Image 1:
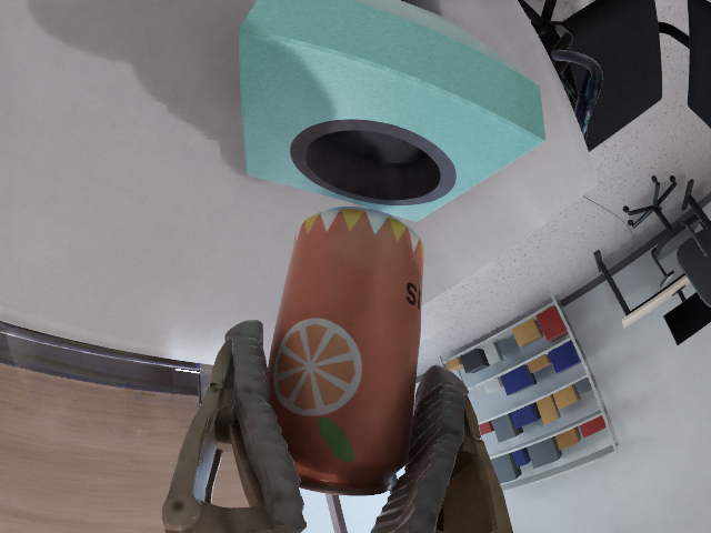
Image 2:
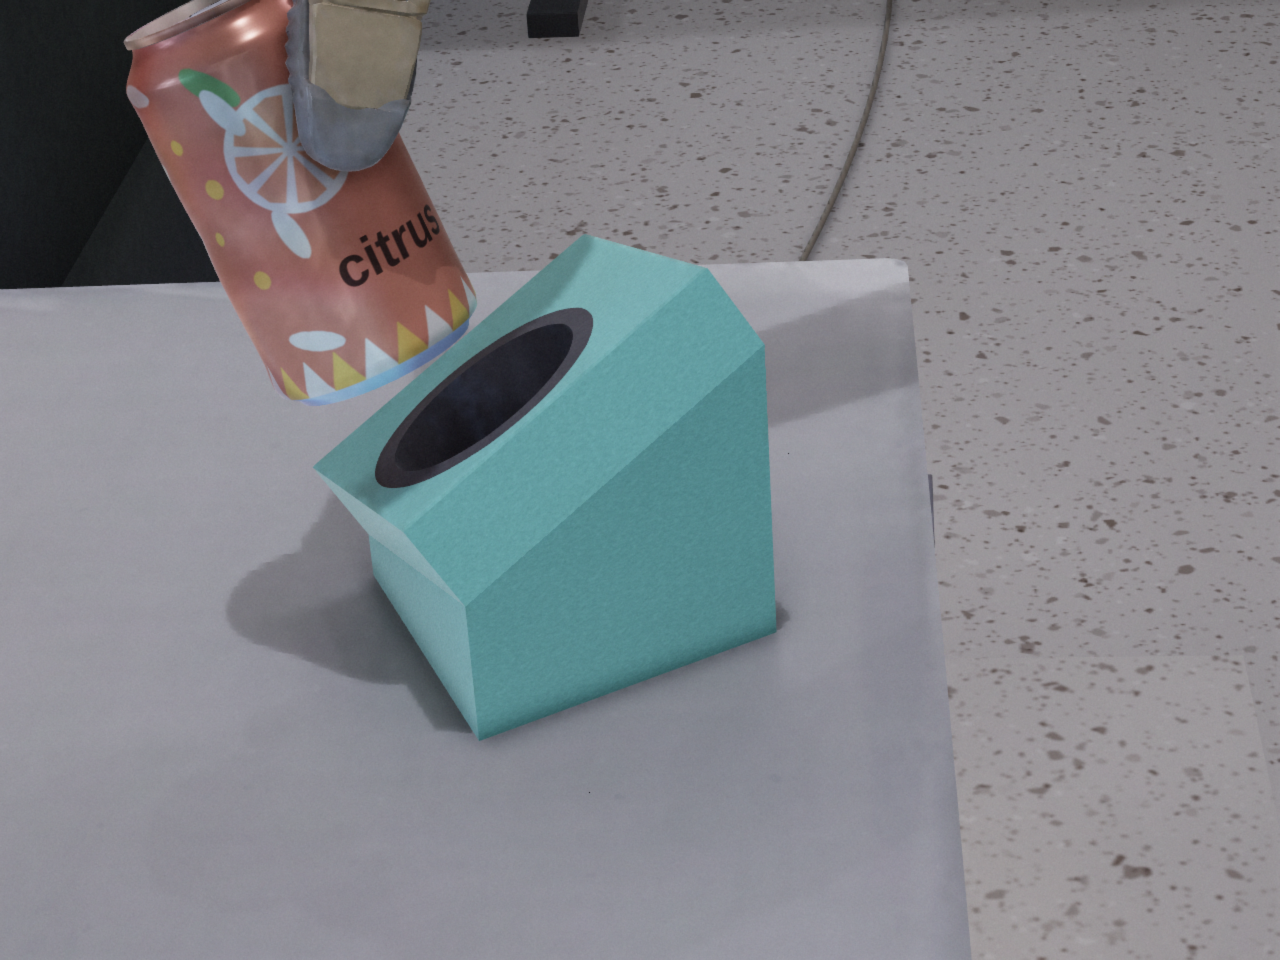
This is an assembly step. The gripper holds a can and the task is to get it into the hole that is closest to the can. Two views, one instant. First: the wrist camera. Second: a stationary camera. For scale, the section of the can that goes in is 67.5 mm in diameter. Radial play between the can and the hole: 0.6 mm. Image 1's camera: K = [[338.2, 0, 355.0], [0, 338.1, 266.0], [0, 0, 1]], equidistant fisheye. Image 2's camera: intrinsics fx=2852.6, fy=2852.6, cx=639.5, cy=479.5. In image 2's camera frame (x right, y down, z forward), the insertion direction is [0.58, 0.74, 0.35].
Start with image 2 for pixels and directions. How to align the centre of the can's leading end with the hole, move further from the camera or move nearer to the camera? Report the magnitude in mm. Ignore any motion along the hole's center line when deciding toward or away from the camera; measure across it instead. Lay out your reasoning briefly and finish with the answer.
Image 2: leading end at (386,364), hole at (483,396)
Image 1: leading end at (360,235), hole at (371,170)
Let g be the gap along the axis, d the offset away from image 2's camera, and s the offset to the right in image 2
s ≈ -16.9 mm
In image 2 it looks 26.0 mm out along the axis: 0.96 g + 0.29 d = 26.0
In image 1 it looks 0.8 mm across the axis (right is positive): -0.94 d + 0.34 s = 0.8
Solving: g = 29.2 mm, d = -7.0 mm
=> further, 7.0 mm
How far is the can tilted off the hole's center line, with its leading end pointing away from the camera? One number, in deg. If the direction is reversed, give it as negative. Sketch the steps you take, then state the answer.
If it were straight, the can would be seen about 75° from end-on
It's seen about 76° from end-on
Its rear end leans 76 - 75 = 1° further from the camera, so its leading end points nearer to the camera
=> -1
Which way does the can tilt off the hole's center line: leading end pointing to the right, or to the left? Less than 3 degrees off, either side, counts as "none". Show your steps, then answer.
Leading end at (386,364)
50 mm back along its center line: (314,217)
If it were straight, that would be at (283,237)
The difference has a component of 37.0 px to the right
At about 3.36 px/mm, that's 37.0 / 3.36 = 11.0 mm
Its rear end leans asin(11.0 / 50) = 13° that way, so its leading end points to the left
=> left
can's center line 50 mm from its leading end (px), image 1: (347,328)
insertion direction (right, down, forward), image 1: [0.19, -0.96, 0.20]
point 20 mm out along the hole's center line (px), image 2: (444,347)
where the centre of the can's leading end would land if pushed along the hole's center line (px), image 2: (444,435)
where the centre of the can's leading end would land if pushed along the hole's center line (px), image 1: (370,186)
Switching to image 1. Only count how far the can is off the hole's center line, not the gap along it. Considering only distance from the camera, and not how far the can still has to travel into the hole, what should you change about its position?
Move it closer to the camera
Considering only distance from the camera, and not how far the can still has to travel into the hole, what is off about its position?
It is too far from the camera
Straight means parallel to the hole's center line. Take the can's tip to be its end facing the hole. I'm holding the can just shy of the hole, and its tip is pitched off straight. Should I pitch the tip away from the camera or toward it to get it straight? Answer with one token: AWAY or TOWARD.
TOWARD
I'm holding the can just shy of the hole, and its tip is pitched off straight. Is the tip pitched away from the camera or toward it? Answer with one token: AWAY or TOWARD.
AWAY
